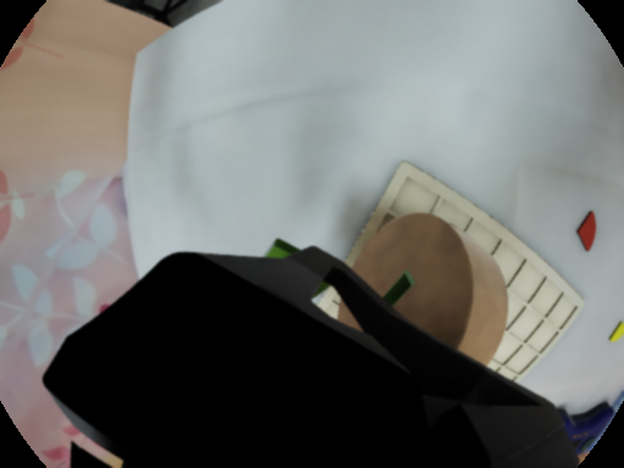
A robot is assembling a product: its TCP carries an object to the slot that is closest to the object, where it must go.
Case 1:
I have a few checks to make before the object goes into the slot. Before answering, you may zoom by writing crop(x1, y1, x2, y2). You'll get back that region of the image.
crop(270, 190, 460, 380)
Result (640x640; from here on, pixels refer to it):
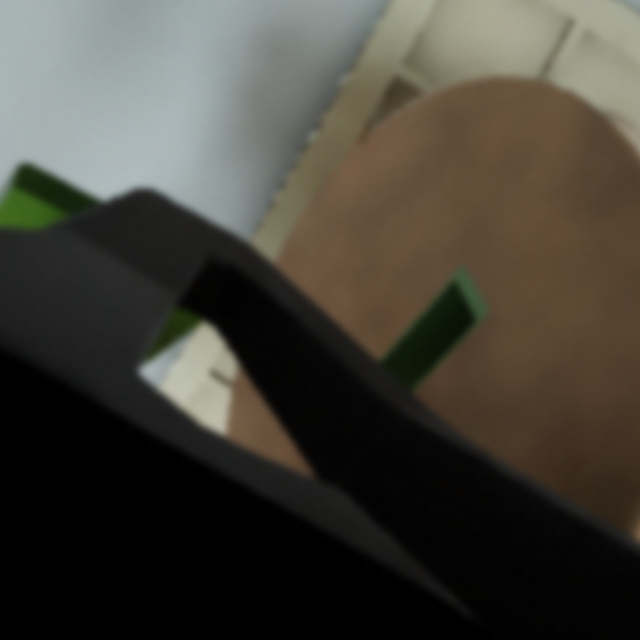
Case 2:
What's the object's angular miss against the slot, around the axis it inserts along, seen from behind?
15 degrees clockwise
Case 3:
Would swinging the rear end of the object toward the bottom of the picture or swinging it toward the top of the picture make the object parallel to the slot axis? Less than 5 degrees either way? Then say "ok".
Down
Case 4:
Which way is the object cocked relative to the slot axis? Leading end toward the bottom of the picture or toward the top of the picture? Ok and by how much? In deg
Down, 7 degrees
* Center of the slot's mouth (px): (395, 376)
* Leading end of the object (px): (169, 334)
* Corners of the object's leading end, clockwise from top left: (114, 363), (239, 267), (238, 297), (110, 390)
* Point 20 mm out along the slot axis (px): (268, 339)
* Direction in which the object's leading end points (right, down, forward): [0.84, 0.45, 0.30]
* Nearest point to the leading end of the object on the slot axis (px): (178, 312)
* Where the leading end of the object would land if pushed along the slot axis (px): (387, 395)
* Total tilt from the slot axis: 7 degrees
